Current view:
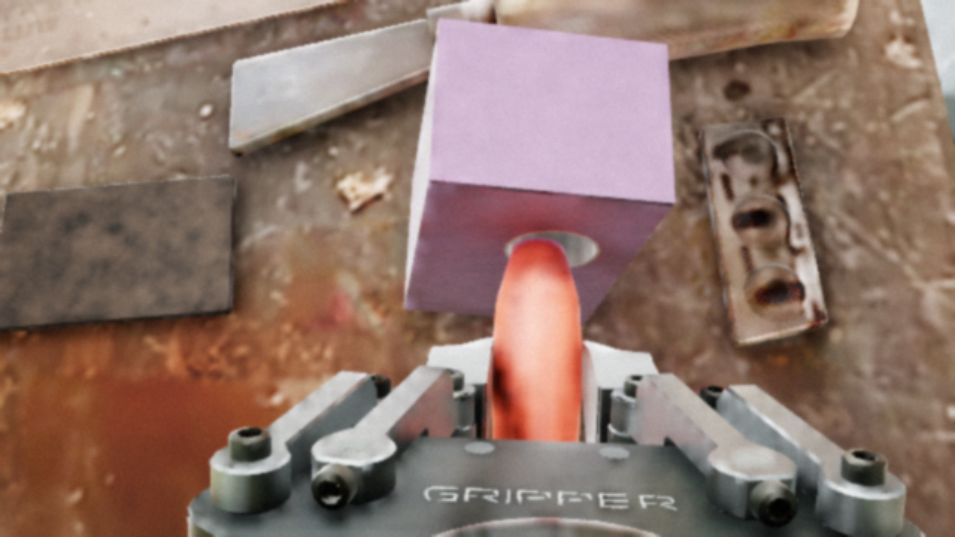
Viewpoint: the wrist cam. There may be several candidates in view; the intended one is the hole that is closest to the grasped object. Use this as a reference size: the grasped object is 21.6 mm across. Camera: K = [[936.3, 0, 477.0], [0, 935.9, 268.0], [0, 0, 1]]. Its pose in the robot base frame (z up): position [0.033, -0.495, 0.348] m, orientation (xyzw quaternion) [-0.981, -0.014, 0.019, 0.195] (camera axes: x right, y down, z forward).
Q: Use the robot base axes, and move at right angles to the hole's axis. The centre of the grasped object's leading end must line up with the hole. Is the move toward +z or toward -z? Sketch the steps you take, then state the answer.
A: Move to the right ≈ 3.6 mm, along [1.00, 0.00, 0.03]
Move away from the viewer ≈ 12.7 mm, along [0.03, 0.00, -1.00]
z: 3.6 × 0.03 + 12.7 × -1.0 = -12.6 mm
Answer: -z
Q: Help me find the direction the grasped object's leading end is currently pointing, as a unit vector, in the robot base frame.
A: [0.01, 0.99, -0.15]
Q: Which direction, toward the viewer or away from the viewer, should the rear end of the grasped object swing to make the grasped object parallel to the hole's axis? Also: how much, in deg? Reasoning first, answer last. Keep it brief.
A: Leading end at (538, 252)
30 mm back along its center line: (536, 355)
If it were straight, that would be at (537, 362)
The difference has a component of 5.5 px toward the viewer
At about 1.19 px/mm, that's 5.5 / 1.19 = 4.6 mm
Its rear end leans asin(4.6 / 30) = 9° that way, so its leading end points away from the viewer
Answer: 9° away
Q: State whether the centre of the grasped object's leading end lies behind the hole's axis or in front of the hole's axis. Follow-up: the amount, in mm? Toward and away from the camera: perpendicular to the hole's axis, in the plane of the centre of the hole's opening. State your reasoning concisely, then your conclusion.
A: Leading end at (538, 252), hole at (551, 250)
Gap along the axis ≈ 6.0 mm
Pushed straight in, it lands at (538, 231)
Its miss has a component of 19.3 px toward the viewer
Scale that way ≈ 1.52 px/mm
Offset = 19.3 / 1.52 = 12.7 mm
Answer: 12.7 mm in front
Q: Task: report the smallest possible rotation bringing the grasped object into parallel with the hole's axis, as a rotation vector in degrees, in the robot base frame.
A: [9, 0, 0]
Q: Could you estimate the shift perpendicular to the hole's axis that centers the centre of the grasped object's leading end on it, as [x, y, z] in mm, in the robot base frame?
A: [4.0, 0.0, -12.6]
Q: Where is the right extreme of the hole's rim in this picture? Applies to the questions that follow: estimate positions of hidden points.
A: (596, 251)
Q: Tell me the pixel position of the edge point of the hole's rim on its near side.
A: (552, 232)
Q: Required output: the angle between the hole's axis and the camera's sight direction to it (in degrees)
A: 66
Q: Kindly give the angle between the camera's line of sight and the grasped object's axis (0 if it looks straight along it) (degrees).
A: 58
